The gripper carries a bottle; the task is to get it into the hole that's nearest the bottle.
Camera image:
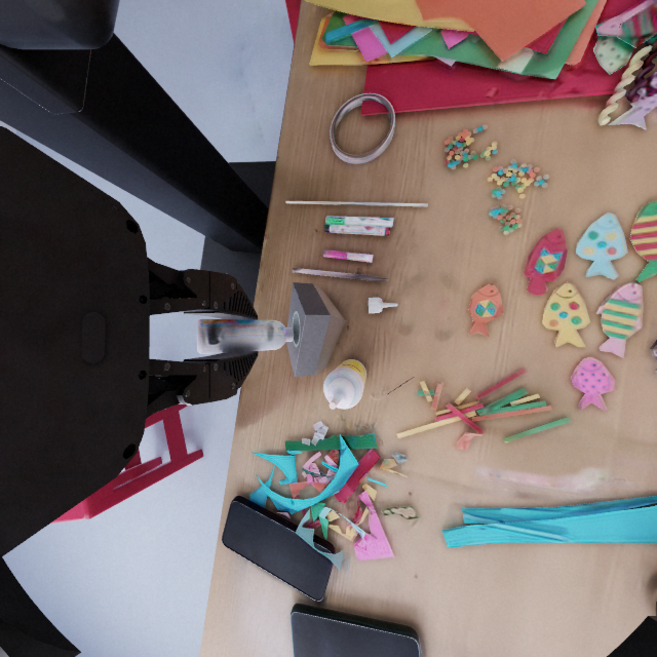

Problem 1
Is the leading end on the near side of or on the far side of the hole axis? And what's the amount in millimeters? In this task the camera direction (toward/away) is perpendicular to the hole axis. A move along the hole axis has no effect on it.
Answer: Can't tell exactly from this view: somewhere between 2.0 mm to the near side and 18.0 mm to the far side. I'd look again from closer, or from another side.
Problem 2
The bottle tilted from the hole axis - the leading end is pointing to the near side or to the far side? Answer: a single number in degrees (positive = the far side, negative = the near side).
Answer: 10.6
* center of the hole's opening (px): (295, 329)
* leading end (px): (291, 334)
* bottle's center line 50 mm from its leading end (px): (242, 335)
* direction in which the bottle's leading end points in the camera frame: [0.85, 0.00, 0.53]
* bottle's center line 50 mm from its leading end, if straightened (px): (241, 335)
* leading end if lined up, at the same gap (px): (292, 329)
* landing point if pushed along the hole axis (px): (294, 334)
